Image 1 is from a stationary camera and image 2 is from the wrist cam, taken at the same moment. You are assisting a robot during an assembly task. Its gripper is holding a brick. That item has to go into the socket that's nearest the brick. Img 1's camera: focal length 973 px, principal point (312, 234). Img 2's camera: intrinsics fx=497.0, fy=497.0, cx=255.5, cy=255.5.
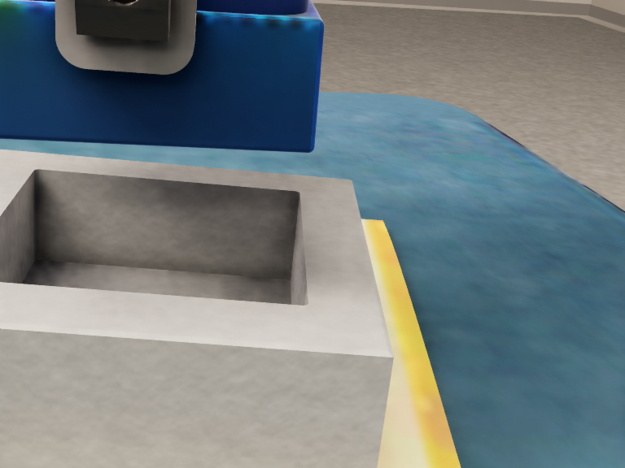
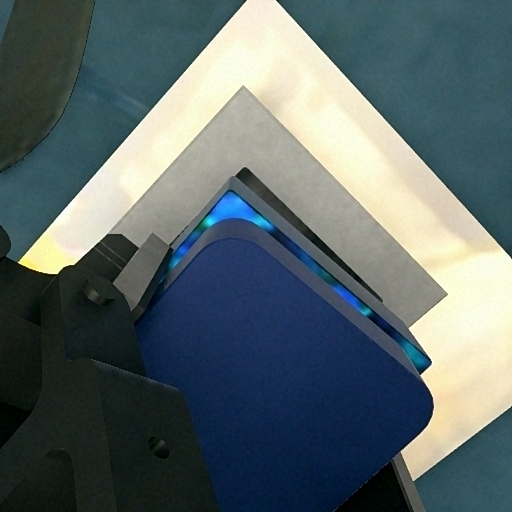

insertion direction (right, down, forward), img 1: [-0.10, 0.93, 0.37]
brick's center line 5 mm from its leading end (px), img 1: (146, 75)
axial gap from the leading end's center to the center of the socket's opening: 29.2 mm
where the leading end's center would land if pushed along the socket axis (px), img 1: (141, 232)
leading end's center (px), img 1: (146, 99)
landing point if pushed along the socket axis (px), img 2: (246, 293)
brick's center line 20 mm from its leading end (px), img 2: (245, 369)
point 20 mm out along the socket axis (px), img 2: (247, 330)
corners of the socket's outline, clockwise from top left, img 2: (244, 165), (384, 301), (250, 419), (110, 305)
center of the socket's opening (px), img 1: (153, 228)
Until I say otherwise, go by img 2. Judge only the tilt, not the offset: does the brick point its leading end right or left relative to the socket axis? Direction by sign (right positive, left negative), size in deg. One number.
-1
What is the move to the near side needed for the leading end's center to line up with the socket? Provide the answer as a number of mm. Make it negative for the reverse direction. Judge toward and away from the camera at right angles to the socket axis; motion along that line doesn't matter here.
-3.6
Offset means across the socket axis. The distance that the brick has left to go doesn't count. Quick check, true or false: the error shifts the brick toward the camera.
True
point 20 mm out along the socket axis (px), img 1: (157, 140)
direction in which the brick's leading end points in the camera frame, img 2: [-0.02, -0.29, 0.96]
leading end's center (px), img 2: (245, 333)
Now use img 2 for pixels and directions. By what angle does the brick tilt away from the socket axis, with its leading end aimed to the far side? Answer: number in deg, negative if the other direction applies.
2
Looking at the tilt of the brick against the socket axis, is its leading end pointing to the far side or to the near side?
far side
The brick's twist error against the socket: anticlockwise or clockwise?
The twist error is anticlockwise.
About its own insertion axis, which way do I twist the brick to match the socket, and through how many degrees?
Clockwise, through 3 degrees.
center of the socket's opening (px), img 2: (247, 303)
